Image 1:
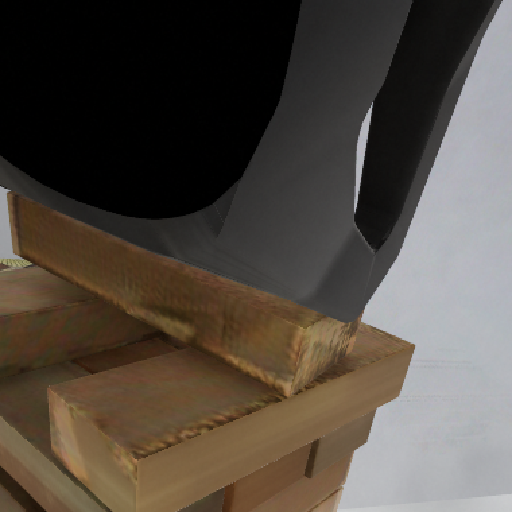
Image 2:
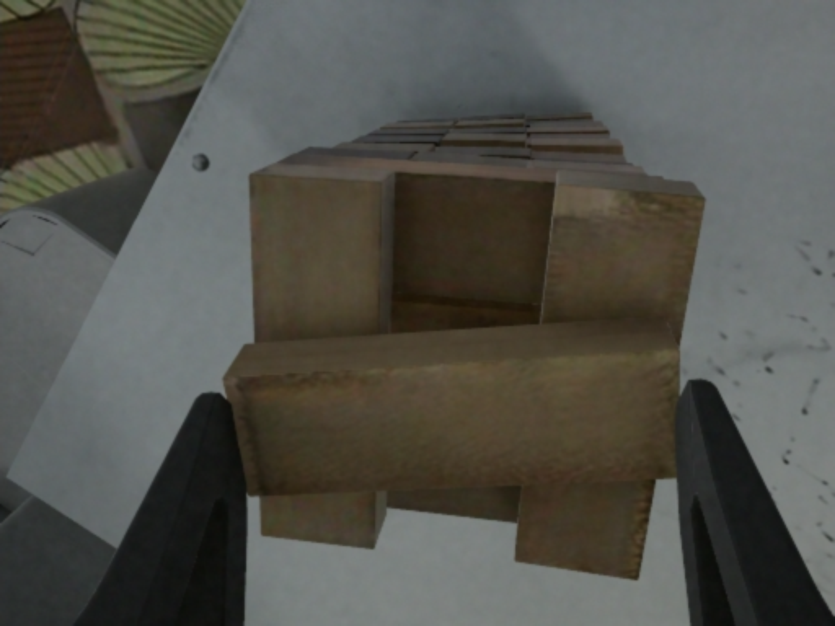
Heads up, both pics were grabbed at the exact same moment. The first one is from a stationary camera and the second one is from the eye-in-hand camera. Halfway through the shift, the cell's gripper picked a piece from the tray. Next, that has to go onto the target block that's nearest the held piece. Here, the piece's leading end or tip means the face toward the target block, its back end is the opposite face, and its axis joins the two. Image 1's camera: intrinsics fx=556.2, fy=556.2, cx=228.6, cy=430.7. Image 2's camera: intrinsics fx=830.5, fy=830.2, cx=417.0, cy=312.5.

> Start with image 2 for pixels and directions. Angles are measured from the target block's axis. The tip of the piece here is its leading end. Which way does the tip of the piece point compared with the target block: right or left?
Left
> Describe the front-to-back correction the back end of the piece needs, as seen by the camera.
Leaning toward the camera
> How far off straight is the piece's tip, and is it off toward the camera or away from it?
2°, toward the camera
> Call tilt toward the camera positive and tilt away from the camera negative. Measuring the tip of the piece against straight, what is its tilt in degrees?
+2°
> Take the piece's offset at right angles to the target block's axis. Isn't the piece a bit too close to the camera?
Yes
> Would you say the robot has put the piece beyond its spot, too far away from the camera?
No
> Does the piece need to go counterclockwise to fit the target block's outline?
No
